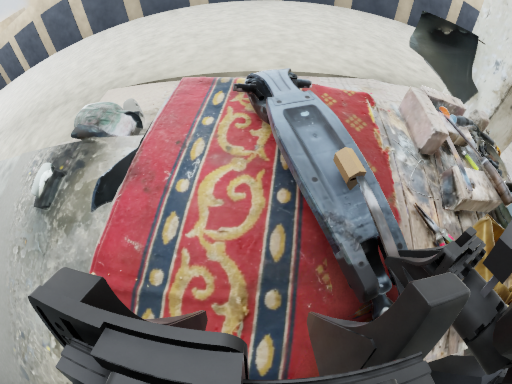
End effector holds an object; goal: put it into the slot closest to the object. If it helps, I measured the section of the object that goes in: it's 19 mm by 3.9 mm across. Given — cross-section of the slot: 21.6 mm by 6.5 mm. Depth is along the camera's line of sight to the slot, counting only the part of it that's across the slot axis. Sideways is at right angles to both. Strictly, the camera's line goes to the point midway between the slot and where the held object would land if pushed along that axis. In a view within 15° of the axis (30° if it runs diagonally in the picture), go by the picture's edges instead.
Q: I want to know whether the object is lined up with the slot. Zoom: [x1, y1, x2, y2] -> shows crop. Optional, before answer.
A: [310, 130, 410, 230]
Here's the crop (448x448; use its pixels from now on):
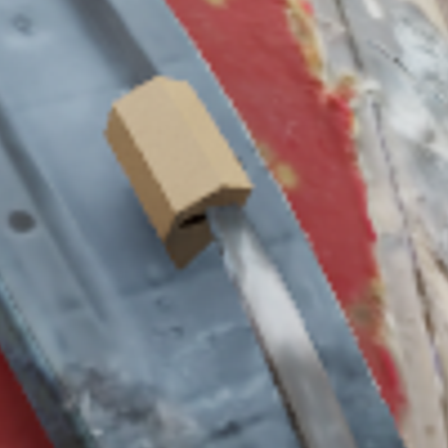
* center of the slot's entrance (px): (208, 215)
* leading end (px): (220, 206)
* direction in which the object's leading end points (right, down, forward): [-0.26, -0.87, 0.41]
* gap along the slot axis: 0.6 mm
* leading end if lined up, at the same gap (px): (209, 217)
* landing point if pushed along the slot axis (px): (220, 205)
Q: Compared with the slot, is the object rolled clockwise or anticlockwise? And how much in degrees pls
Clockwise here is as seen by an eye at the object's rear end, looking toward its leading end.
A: Unclear from this view: probably between 45° clockwise and 7° clockwise. A closer look or another angle would help.
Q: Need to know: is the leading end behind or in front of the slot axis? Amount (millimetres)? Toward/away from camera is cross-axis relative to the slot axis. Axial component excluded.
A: Hard to tell from this view: somewhere between 13.0 mm in front and 4.0 mm behind. I'd look again from closer, or from another side.
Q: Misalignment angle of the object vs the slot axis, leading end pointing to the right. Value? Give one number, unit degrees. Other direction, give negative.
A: +3
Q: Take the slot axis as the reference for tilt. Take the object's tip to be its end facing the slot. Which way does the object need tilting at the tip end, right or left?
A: Left
